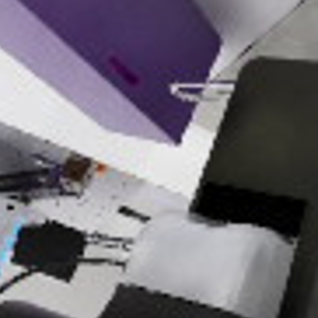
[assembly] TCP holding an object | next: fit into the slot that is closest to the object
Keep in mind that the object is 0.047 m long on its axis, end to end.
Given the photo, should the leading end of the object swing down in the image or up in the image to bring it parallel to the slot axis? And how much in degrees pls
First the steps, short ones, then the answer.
Leading end at [172, 92]
10 mm back along its center line: [221, 91]
If it were straight, that would be at [221, 101]
The difference has a component of 10.1 px up in the image
At about 5.78 px/mm, that's 10.1 / 5.78 = 1.7 mm
Its rear end leans asin(1.7 / 10) = 10° that way, so its leading end points down in the image
Answer: up, 10 degrees
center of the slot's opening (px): [124, 72]
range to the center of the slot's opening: 13.1 cm
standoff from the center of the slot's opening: 11.2 mm
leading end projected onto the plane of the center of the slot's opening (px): [122, 82]
